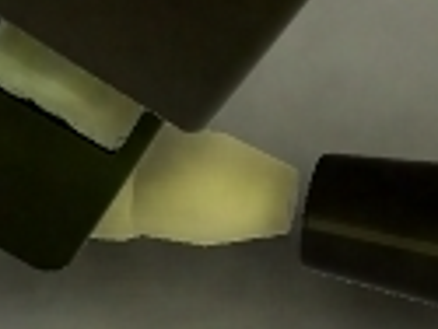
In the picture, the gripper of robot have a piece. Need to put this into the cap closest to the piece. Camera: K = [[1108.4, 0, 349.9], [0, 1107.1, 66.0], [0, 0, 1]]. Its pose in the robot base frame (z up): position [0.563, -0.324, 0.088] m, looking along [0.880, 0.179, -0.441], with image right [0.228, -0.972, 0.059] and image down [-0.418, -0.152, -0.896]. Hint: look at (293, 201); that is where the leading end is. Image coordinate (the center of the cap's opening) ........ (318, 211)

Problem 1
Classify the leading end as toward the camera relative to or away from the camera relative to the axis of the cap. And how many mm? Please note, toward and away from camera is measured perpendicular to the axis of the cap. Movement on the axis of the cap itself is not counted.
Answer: Hard to tell from this view: somewhere between 5.0 mm toward and 5.0 mm away. A closer look or another angle would help.
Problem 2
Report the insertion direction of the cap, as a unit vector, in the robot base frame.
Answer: [0.00, -1.00, 0.00]
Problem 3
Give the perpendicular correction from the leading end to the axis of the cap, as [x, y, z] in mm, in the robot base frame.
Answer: [-0.5, 0.0, -0.4]
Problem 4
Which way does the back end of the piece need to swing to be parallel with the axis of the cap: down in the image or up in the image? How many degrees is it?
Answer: Up, 1°
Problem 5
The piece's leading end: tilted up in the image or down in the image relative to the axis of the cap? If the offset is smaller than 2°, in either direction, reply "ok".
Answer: ok
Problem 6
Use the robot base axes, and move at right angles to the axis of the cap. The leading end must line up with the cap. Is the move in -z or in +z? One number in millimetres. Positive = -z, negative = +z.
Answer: 0.4
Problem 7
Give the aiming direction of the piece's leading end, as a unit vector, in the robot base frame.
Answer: [0.08, -1.00, -0.04]
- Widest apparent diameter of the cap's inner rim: 115 px
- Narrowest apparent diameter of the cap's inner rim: 22 px
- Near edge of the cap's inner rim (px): (306, 209)
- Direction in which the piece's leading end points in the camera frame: [0.98, 0.15, -0.09]
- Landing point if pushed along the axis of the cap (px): (319, 206)
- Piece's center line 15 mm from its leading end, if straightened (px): (181, 182)
